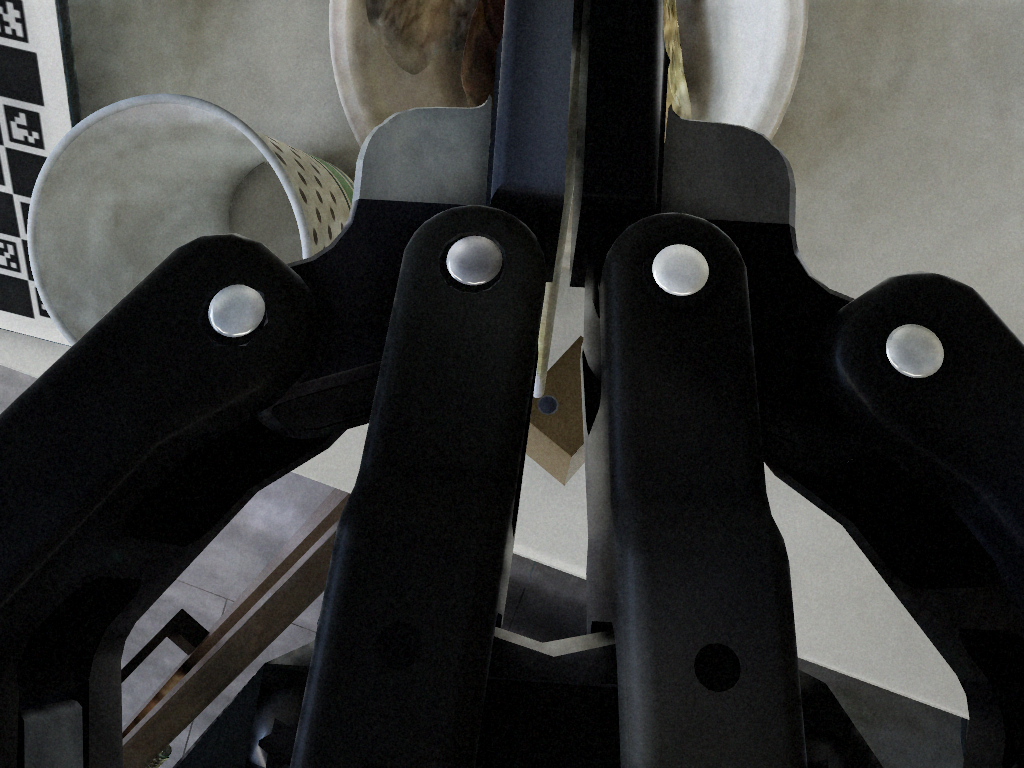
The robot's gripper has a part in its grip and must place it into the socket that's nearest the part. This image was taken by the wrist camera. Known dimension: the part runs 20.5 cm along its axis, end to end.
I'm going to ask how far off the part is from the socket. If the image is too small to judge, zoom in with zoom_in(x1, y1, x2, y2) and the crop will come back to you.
zoom_in(500, 360, 610, 470)
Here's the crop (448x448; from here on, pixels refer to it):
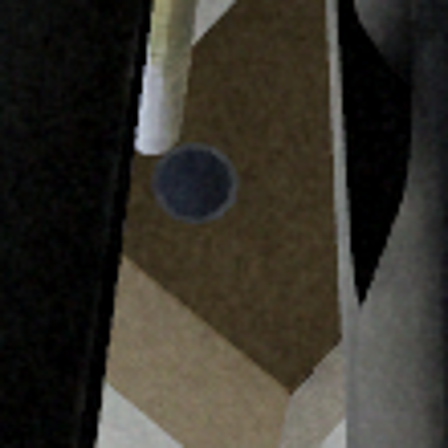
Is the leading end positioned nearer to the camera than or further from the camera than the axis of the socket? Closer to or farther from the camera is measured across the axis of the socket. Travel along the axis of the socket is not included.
Nearer
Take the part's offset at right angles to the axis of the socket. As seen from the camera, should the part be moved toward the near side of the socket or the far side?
far
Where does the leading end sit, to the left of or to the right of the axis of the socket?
Left
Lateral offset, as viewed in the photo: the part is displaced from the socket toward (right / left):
Left
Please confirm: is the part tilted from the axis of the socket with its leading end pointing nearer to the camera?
No
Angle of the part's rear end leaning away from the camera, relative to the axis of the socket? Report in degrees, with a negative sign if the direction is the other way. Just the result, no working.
-6
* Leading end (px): [153, 128]
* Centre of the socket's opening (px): [194, 183]
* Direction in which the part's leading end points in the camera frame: [0.00, 0.27, 0.96]
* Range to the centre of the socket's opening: 29.2 cm
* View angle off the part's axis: 15°
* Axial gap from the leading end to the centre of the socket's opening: 20.7 mm
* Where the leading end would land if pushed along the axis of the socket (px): [145, 216]
